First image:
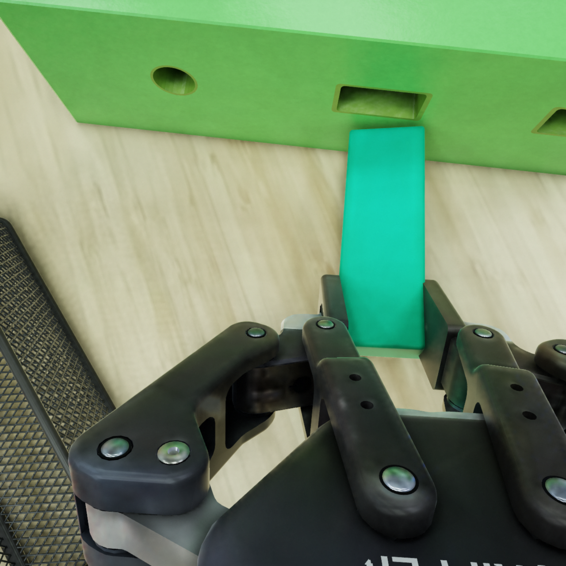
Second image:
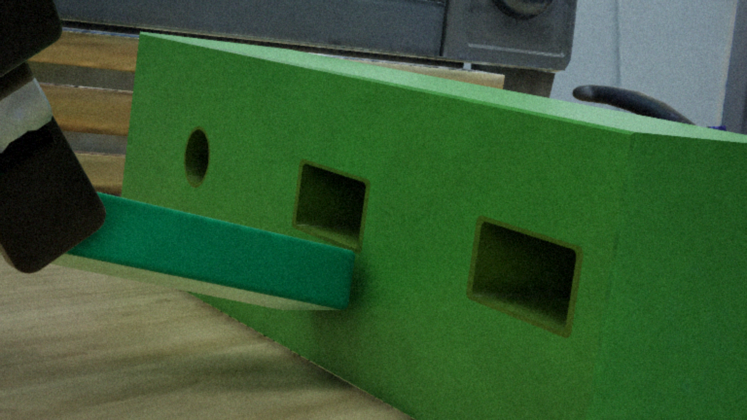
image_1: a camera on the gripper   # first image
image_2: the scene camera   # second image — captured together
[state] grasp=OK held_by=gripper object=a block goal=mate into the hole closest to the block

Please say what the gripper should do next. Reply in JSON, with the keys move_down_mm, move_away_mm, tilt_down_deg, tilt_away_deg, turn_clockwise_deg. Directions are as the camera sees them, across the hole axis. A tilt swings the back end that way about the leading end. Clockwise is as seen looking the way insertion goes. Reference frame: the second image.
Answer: {"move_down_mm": -18.7, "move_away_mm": 3.4, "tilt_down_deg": 9, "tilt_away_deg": 2, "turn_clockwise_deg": 14}
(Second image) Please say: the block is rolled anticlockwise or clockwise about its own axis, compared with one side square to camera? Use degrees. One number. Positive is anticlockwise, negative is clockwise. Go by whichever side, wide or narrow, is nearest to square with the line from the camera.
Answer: 7
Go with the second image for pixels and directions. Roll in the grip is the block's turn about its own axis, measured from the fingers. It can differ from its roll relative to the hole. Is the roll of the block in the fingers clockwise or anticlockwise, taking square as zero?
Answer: anticlockwise
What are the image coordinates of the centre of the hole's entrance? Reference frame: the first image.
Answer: (379, 103)
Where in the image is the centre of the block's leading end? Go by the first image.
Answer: (386, 138)
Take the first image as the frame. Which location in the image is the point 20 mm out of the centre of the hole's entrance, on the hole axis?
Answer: (376, 151)
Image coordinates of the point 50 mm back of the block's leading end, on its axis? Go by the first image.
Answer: (382, 246)
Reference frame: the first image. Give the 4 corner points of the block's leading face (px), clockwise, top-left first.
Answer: (349, 128), (424, 124), (423, 147), (351, 150)
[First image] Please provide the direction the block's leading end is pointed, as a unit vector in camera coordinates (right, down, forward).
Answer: [0.11, -0.92, 0.38]
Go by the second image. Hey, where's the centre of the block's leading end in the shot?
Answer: (320, 281)
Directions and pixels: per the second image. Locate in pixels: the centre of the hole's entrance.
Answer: (329, 204)
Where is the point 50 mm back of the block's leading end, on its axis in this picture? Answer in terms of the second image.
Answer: (130, 241)
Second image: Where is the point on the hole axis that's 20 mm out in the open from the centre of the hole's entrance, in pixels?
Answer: (255, 200)
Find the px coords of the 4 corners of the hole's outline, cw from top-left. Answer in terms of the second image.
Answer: (303, 162), (366, 183), (357, 249), (295, 224)
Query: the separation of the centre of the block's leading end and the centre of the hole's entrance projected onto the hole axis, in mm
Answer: 4 mm
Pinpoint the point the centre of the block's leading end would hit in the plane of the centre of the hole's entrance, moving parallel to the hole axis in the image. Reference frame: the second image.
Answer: (333, 282)
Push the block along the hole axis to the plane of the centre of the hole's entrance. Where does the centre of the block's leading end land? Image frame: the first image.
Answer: (387, 130)
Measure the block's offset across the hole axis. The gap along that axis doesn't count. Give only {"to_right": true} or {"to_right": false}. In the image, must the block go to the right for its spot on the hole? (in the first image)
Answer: {"to_right": false}
